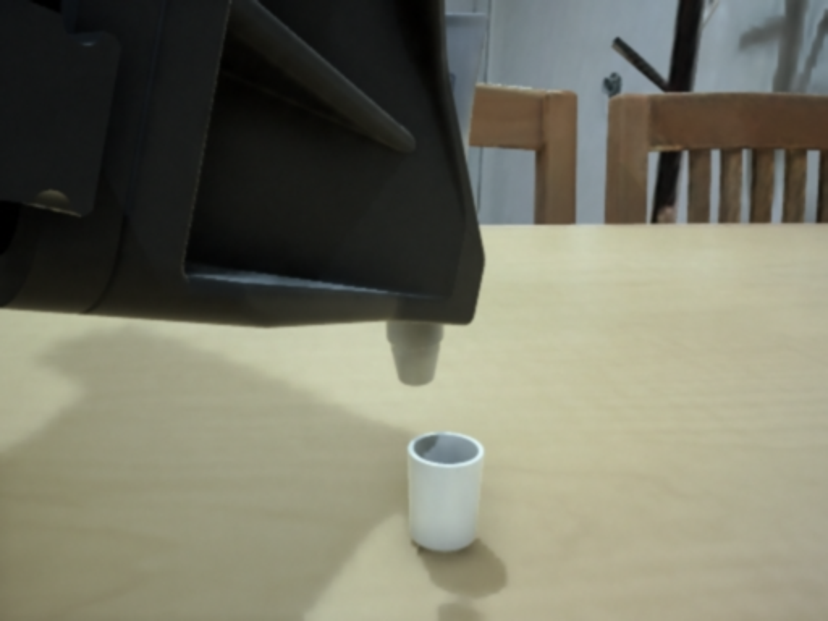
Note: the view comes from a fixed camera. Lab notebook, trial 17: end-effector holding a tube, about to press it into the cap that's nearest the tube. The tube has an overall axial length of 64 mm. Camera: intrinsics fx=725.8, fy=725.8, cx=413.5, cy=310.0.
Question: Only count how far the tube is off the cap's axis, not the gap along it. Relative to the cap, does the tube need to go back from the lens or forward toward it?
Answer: Back from the lens, 2.8 mm.
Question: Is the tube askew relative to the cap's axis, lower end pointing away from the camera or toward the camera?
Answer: Away
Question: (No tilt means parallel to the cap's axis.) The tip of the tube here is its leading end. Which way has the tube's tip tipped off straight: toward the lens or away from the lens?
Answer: Away from the lens, by 8.2°.
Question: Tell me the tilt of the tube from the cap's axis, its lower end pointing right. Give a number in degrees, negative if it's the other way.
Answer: 2.6
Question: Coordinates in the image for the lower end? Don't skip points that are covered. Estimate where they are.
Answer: (416, 379)
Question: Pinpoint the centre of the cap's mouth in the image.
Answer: (446, 448)
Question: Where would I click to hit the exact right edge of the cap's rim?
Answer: (478, 450)
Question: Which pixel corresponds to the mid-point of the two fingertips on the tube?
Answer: (424, 277)
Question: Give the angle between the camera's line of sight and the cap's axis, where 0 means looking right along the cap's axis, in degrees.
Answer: 63.3
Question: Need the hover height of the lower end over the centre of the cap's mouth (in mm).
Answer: 15.5
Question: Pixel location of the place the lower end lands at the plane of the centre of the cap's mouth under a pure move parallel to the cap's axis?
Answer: (413, 453)
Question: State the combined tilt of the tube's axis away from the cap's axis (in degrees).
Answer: 8.6
